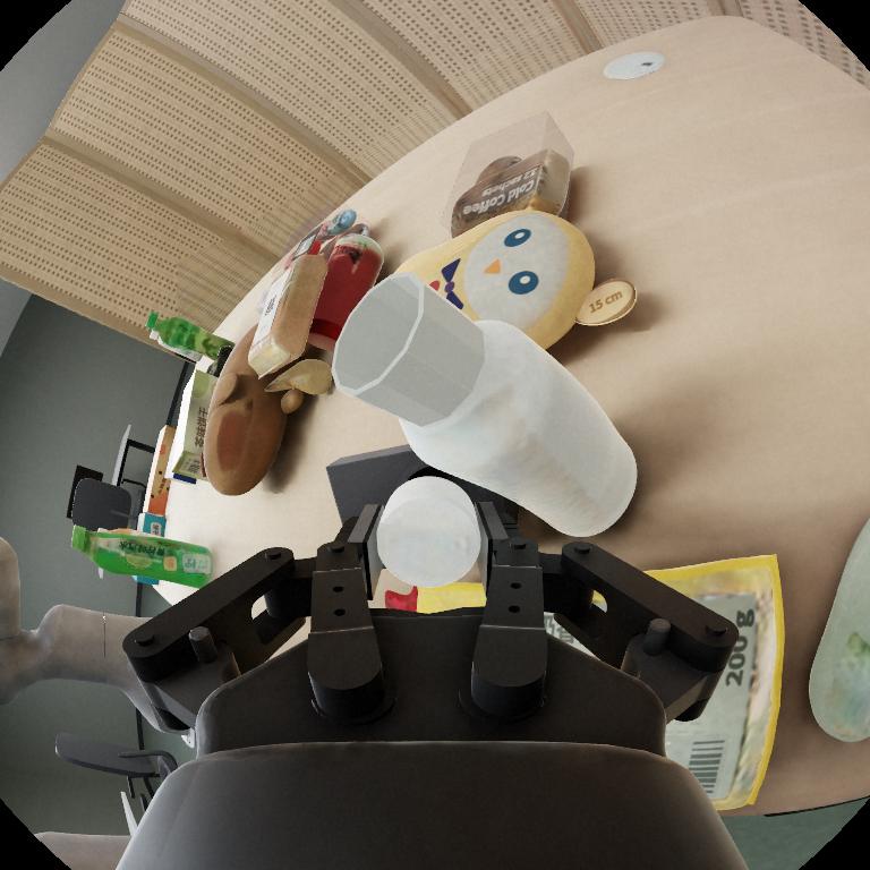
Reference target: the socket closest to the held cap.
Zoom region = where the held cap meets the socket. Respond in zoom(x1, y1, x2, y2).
zoom(340, 430, 500, 590)
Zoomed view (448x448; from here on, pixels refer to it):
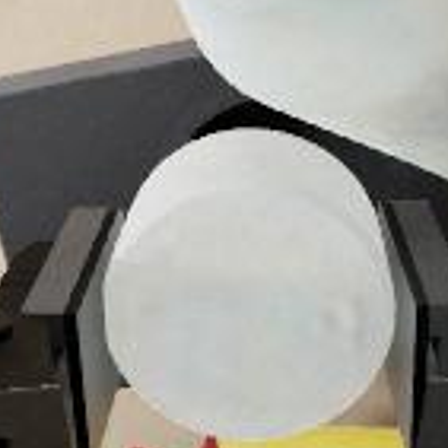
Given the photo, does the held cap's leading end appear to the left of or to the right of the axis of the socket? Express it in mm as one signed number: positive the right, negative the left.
-2
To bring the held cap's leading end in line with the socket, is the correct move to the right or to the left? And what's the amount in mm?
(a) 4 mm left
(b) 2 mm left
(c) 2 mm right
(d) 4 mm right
c
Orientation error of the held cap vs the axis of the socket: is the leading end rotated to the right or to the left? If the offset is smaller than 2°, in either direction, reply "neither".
left
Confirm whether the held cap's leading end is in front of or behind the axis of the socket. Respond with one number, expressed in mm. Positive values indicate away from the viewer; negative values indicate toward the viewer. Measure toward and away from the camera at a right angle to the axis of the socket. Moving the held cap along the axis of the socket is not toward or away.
-2
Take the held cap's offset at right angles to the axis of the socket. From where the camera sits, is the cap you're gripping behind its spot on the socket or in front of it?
In front
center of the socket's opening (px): x=279, y=210
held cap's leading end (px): x=252, y=248
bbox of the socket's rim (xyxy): [166, 99, 393, 314]
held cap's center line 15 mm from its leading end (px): x=249, y=290
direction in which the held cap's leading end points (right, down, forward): [0.02, -0.17, 0.99]
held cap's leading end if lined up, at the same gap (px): x=262, y=262
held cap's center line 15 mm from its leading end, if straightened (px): x=238, y=289
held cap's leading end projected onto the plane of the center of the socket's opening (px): x=270, y=197
